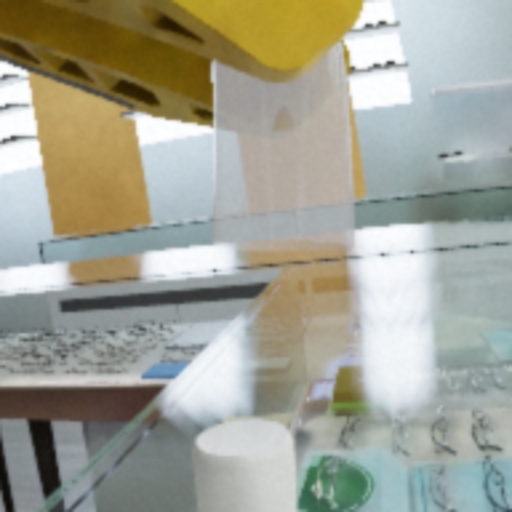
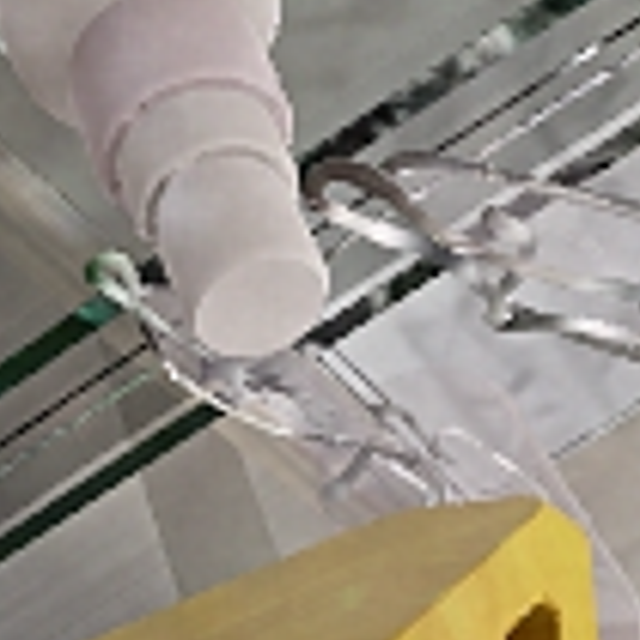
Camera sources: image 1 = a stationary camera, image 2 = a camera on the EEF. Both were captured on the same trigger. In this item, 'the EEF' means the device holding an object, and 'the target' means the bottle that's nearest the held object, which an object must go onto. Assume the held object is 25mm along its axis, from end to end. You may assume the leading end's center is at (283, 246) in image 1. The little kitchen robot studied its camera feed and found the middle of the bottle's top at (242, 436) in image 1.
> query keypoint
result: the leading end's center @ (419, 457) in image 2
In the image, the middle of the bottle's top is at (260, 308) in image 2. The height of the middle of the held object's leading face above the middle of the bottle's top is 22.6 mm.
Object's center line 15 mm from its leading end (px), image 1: (281, 117)
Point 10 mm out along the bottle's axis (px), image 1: (234, 358)
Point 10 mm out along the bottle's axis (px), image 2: (295, 393)
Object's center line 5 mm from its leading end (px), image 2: (441, 496)
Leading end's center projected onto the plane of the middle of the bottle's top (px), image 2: (327, 258)
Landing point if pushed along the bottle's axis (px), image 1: (300, 434)
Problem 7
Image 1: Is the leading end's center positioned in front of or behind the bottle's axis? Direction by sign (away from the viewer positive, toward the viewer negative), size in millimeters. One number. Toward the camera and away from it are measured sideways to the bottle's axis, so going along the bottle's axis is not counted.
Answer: -0.9
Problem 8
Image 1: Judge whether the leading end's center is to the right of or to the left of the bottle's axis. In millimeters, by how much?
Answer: Right, 7.1 mm
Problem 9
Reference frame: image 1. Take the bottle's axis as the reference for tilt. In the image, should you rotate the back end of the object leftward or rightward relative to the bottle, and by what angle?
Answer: Leftward, 8°
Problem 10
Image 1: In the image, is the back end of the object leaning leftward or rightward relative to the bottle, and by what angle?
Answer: Rightward, 8°
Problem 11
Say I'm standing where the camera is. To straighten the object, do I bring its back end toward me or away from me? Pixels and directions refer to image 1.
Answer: Toward
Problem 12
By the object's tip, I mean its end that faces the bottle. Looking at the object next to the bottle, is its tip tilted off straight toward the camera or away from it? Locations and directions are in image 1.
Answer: Its tip is tilted off toward the camera.
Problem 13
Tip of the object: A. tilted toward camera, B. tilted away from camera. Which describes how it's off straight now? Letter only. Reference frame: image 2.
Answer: B
